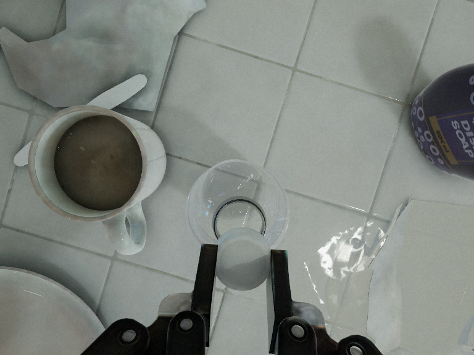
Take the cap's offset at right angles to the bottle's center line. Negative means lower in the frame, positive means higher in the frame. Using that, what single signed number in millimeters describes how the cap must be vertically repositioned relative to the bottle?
+11.0 mm
